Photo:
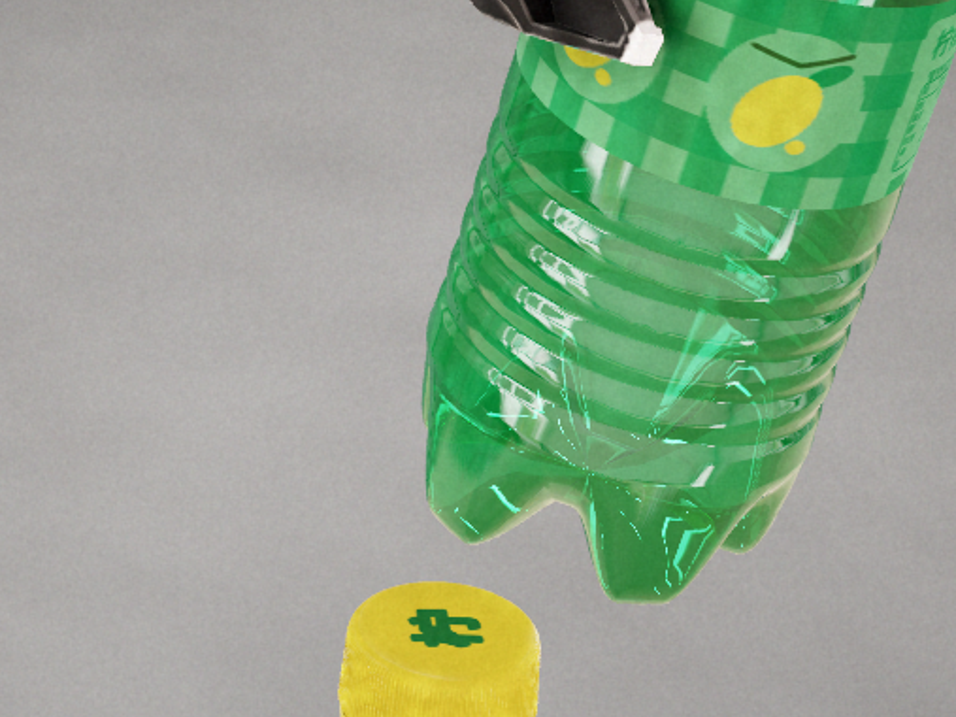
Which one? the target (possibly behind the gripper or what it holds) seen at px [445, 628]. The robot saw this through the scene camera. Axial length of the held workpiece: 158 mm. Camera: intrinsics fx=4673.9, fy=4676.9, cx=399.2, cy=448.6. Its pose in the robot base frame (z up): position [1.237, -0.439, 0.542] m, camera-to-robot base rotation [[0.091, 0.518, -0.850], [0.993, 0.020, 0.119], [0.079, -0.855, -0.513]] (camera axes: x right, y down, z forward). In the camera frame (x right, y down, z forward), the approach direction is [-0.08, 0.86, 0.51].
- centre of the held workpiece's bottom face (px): (578, 506)
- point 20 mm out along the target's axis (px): (456, 514)
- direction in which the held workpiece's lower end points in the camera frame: [-0.26, 0.83, 0.50]
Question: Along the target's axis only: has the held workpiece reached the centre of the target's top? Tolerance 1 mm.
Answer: no
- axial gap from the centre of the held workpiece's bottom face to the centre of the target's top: 22 mm
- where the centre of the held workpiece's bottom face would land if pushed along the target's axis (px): (563, 629)
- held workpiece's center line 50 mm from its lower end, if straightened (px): (612, 207)
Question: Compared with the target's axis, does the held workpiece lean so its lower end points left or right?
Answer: left
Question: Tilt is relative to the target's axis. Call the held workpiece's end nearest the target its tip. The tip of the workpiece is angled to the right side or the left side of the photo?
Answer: It is angled to the left side.
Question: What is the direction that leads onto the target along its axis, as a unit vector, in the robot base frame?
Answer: [0.00, 0.00, -1.00]
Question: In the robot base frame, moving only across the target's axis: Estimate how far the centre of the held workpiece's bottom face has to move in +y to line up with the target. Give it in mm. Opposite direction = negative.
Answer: -18
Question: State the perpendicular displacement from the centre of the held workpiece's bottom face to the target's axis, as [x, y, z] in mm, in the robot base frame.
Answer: [0.2, -18.0, 0.0]
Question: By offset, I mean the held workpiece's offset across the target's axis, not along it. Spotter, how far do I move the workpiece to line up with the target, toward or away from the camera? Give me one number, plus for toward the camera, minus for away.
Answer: +3 mm
